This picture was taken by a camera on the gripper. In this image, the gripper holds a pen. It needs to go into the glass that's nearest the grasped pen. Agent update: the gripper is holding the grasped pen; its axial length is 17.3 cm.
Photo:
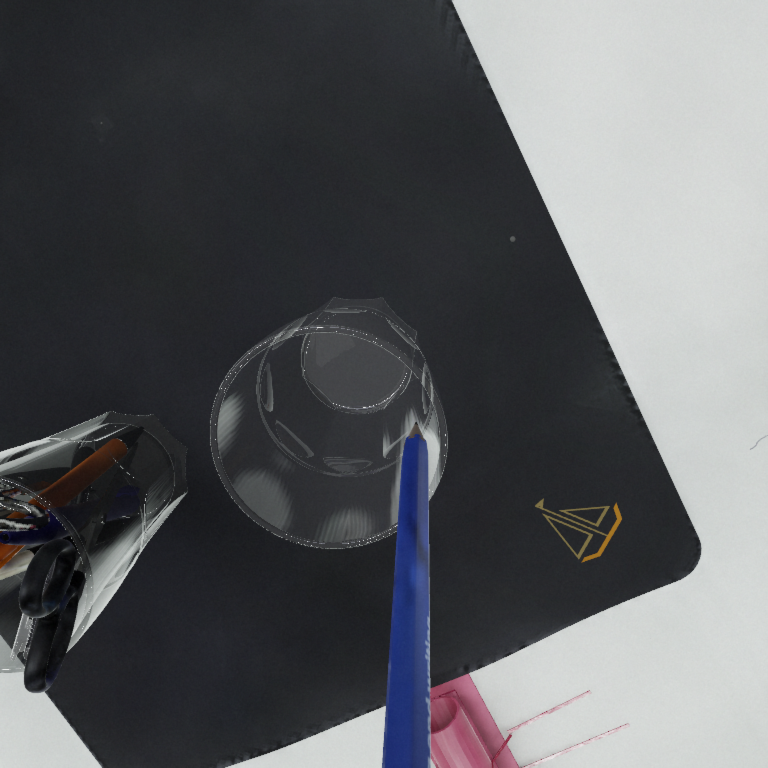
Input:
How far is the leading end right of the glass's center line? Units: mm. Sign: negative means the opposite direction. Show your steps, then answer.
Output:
Leading end at (416, 422), glass at (327, 443)
Gap along the axis ≈ 2.7 mm
Pushed straight in, it lands at (416, 419)
Its miss has a component of 82.3 px right
Scale that way ≈ 3.1 px/mm
Offset = 82.3 / 3.1 = 26.5 mm
Final answer: 26.5
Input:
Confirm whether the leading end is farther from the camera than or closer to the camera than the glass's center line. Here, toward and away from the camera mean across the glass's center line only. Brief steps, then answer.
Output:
Leading end at (416, 422), glass at (327, 443)
Gap along the axis ≈ 2.7 mm
Pushed straight in, it lands at (416, 419)
Its miss has a component of 40.3 px closer to the camera
Scale that way ≈ 2.91 px/mm
Offset = 40.3 / 2.91 = 13.8 mm
Final answer: closer
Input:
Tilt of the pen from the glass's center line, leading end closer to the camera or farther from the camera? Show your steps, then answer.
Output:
If it were straight, the pen would be seen about 20° from end-on
It's seen about 26° from end-on
Its tail end leans 26 - 20 = 6° farther from the camera, so its leading end points closer to the camera
Final answer: closer
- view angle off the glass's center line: 23°
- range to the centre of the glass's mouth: 23.0 cm
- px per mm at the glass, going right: 3.1
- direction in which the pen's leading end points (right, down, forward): [0.05, -0.39, 0.92]
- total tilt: 6°
